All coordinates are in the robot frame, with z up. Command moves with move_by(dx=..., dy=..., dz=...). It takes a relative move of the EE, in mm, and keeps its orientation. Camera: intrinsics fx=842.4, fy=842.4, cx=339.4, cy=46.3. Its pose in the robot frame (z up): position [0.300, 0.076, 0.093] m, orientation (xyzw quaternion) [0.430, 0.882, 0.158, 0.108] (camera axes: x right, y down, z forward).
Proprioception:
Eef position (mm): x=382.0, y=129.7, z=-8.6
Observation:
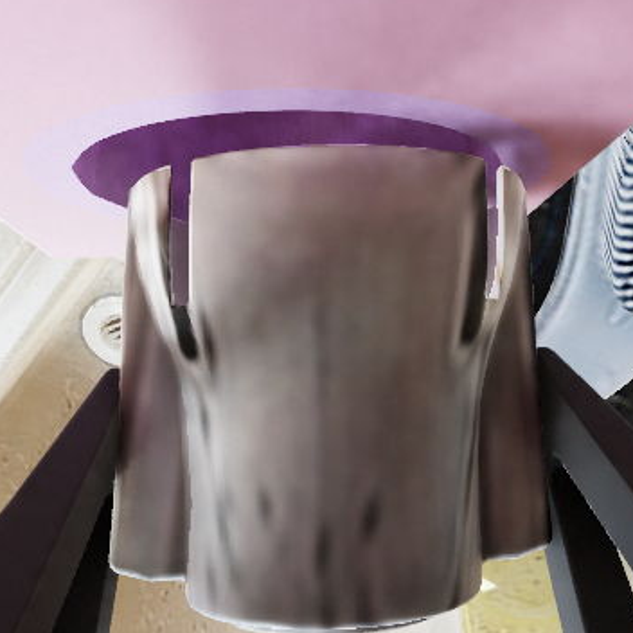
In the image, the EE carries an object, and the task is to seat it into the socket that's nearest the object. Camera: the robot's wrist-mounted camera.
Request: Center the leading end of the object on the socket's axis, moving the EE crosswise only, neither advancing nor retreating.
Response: move_by(dx=1.8, dy=-5.8, dz=2.5)
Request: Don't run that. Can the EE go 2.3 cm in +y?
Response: move_by(dx=0.0, dy=23.0, dz=0.0)
